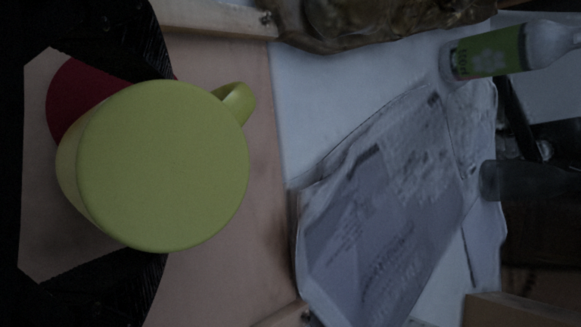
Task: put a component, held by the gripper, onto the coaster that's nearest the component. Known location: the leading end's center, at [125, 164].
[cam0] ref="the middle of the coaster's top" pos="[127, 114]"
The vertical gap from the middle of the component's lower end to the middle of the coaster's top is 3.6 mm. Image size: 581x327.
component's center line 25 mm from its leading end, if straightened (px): [138, 164]
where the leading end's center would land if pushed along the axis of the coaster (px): [124, 163]
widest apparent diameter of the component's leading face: 128 px
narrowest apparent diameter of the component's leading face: 117 px
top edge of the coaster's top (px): [117, 44]

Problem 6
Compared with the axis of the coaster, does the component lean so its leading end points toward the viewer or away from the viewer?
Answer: away

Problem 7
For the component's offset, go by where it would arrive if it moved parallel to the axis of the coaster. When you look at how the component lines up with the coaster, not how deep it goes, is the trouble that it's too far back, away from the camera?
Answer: No

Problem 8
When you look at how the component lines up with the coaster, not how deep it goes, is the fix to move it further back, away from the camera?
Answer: Yes

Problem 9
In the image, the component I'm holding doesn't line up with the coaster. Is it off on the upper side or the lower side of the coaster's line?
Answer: lower
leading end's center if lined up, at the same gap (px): [129, 113]
